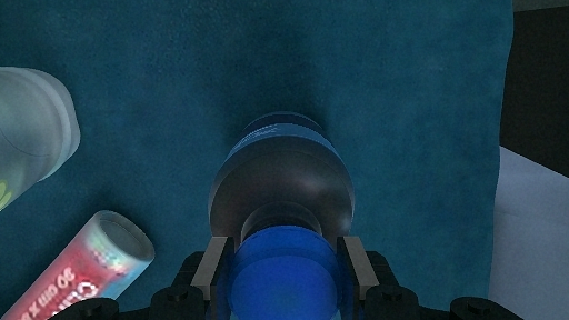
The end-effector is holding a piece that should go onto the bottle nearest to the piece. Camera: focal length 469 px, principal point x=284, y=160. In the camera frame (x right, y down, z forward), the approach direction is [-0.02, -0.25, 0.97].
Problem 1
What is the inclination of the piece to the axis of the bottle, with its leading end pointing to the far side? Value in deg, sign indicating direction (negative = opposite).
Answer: -3.7
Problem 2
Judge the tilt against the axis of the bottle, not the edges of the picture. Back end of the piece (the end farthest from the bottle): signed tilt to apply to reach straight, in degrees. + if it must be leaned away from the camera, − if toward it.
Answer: -3.7°
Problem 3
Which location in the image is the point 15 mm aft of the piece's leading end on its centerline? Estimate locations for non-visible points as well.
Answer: x=285, y=298
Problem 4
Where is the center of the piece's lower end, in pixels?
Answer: x=285, y=270
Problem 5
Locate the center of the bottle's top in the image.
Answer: x=282, y=256
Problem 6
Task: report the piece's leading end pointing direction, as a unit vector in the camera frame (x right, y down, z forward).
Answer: [-0.01, -0.31, 0.95]
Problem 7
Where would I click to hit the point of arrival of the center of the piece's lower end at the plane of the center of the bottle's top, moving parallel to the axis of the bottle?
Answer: x=284, y=263
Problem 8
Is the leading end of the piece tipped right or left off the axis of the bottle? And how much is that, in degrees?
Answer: Right, 0.9°
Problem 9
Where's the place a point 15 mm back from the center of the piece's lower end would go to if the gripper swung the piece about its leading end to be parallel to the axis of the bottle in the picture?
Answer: x=286, y=295
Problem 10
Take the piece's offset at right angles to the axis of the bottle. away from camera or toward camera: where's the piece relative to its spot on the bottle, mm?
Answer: away from camera, 2 mm
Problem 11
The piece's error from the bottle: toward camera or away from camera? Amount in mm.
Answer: Away from camera, 2 mm.
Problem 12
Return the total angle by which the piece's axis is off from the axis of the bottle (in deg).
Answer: 3.8°
